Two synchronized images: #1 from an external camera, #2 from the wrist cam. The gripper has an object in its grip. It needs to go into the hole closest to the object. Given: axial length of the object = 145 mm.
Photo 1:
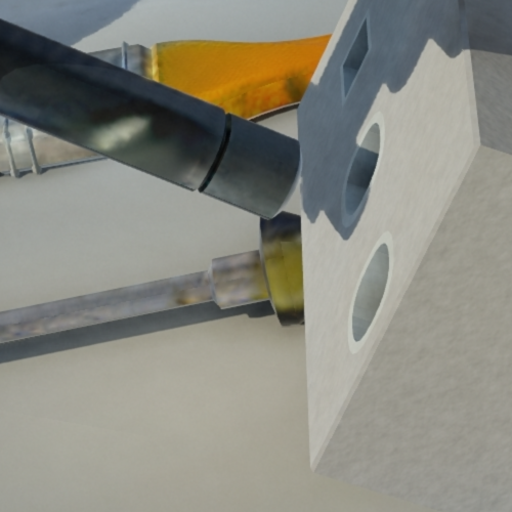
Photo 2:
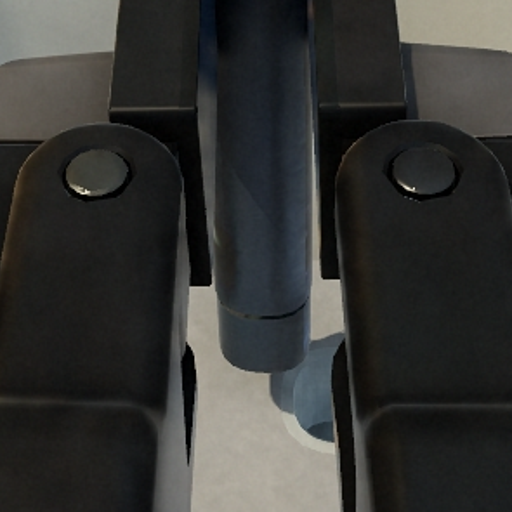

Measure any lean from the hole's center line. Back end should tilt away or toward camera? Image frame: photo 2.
away

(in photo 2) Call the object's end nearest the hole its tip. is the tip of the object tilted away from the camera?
yes

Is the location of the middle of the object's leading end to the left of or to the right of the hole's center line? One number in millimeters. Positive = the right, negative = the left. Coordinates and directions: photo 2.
-10

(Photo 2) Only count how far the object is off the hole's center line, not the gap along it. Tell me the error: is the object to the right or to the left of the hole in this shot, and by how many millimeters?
To the left, 10 millimeters
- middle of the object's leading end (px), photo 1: (289, 182)
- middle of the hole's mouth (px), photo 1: (362, 169)
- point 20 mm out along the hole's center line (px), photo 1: (226, 125)
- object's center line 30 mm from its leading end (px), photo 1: (85, 101)
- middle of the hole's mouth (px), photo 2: (345, 399)
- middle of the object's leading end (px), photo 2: (264, 338)
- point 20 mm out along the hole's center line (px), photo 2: (346, 287)
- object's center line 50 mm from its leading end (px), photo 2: (257, 35)
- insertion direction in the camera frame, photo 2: [0.06, 0.83, 0.55]
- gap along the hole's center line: 11 mm
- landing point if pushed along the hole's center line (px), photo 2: (266, 398)
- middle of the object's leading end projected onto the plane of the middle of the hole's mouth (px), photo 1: (366, 207)

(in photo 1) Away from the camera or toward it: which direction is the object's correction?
Away from the camera.
